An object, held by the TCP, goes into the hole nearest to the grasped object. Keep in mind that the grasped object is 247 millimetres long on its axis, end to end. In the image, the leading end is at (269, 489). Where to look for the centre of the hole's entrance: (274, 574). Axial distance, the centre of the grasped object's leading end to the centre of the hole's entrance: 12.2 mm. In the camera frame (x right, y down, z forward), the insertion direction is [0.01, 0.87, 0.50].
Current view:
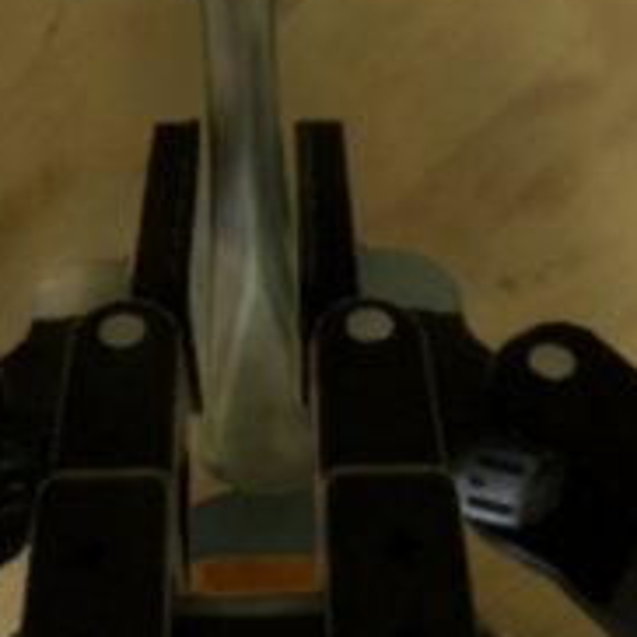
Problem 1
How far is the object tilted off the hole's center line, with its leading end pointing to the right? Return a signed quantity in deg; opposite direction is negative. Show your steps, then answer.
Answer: Leading end at (269, 489)
50 mm back along its center line: (255, 303)
If it were straight, that would be at (258, 266)
The difference has a component of 4.4 px to the left
At about 6.05 px/mm, that's 4.4 / 6.05 = 0.7 mm
Its back end leans asin(0.7 / 50) = 1° that way, so its leading end points to the right
Answer: 1
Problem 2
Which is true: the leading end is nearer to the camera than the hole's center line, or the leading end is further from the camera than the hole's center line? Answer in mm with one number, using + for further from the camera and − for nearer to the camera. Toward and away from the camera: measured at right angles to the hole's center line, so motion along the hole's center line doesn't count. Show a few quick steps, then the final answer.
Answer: Leading end at (269, 489), hole at (274, 574)
Gap along the axis ≈ 12.2 mm
Pushed straight in, it lands at (271, 533)
Its miss has a component of 40.2 px further from the camera
Scale that way ≈ 3.5 px/mm
Offset = 40.2 / 3.5 = 11.5 mm
Answer: 11.5
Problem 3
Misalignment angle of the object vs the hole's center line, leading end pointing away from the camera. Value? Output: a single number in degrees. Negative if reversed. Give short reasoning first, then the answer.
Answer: If it were straight, the object would be seen about 49° from end-on
It's seen about 37° from end-on
Its back end leans 49 - 37 = 12° nearer to the camera, so its leading end points further from the camera
Answer: 12
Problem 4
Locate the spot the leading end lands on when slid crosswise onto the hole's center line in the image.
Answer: (272, 529)
